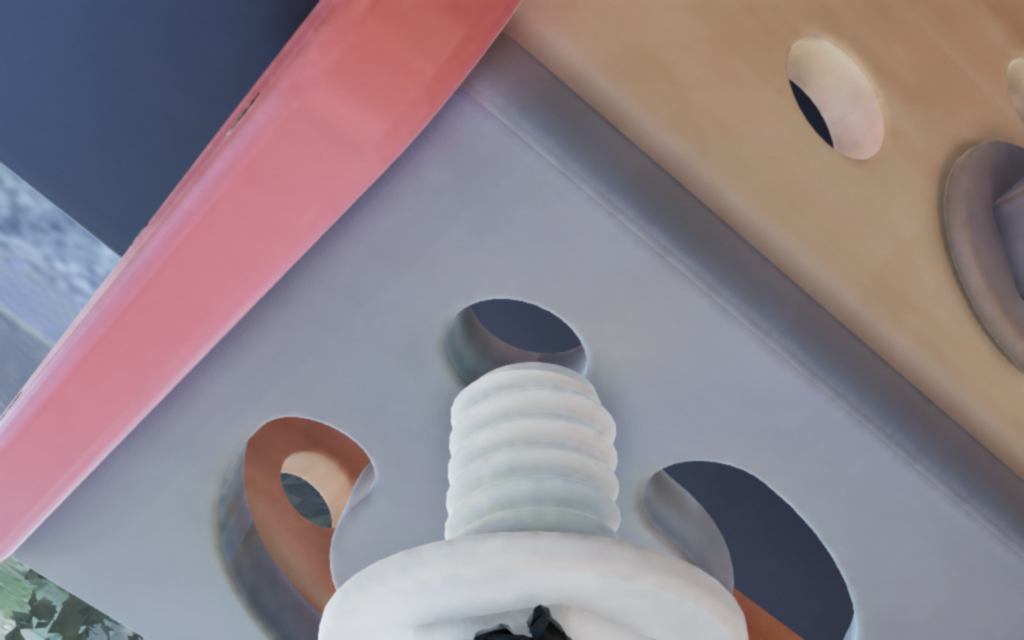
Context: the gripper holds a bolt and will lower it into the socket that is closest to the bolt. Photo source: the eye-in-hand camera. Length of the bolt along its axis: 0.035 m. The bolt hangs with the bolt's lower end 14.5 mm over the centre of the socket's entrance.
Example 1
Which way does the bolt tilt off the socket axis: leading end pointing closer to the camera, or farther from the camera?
closer
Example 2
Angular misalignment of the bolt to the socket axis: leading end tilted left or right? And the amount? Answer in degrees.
left, 15°
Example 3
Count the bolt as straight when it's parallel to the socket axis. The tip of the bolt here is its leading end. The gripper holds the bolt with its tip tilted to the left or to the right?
The tip is tilted to the left.
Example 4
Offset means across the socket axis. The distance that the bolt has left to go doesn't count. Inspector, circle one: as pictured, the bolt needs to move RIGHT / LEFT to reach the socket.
Left
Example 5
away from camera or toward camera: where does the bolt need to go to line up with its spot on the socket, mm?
away from camera, 10.2 mm
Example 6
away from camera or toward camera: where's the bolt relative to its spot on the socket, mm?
toward camera, 10.2 mm
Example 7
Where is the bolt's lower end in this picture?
(528, 399)
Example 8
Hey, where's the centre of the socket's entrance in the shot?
(515, 356)
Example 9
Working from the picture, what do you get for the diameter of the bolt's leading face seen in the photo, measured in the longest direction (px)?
146 px
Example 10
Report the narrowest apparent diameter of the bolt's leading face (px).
86 px
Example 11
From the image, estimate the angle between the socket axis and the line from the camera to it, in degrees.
46°
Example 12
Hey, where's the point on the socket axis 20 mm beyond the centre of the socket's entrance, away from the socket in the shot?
(464, 498)
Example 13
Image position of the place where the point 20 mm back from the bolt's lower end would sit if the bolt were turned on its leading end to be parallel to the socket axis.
(470, 574)
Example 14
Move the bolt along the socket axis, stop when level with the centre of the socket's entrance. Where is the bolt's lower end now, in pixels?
(561, 299)
